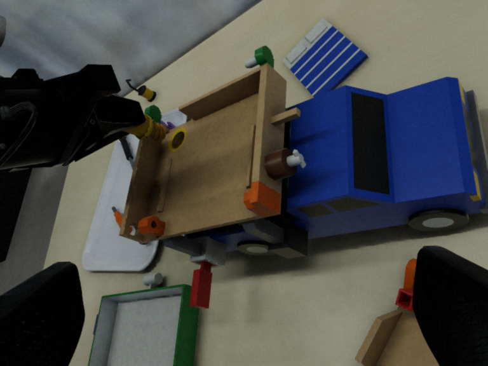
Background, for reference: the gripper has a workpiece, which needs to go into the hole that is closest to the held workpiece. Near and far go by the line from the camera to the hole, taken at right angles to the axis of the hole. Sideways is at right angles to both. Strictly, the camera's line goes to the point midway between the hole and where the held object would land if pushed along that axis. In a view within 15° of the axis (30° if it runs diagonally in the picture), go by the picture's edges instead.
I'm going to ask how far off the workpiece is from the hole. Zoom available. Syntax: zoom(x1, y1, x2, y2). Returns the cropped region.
zoom(120, 90, 220, 190)
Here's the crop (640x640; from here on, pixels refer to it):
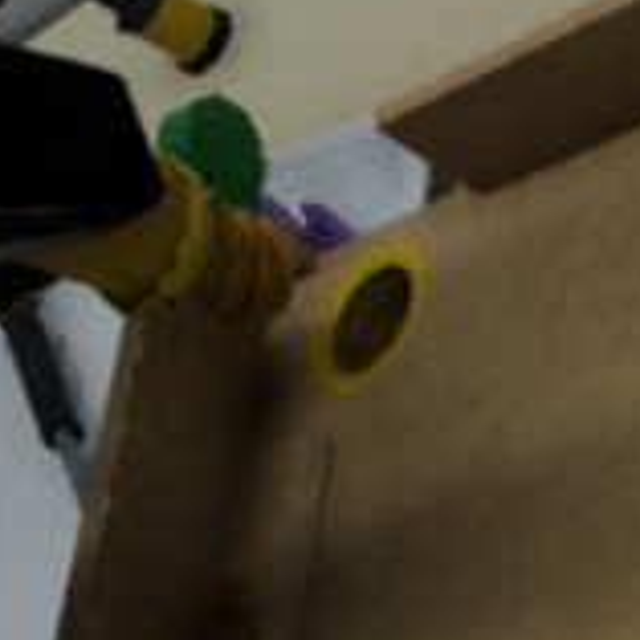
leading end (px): (270, 281)
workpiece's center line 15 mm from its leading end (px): (190, 252)
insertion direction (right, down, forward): [0.64, 0.37, 0.67]
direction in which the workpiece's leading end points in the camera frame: [0.68, 0.22, 0.70]
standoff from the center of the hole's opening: 18 mm
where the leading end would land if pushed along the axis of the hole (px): (355, 330)

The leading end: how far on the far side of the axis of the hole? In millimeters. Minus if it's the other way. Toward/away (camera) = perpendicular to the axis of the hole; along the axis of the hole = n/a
1

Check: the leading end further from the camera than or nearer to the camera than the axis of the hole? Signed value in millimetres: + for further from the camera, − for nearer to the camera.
1

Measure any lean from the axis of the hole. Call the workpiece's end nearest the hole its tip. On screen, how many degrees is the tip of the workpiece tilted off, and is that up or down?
8°, up

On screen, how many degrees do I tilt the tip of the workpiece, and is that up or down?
8°, down

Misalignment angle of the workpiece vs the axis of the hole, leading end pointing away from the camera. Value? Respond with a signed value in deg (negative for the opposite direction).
3
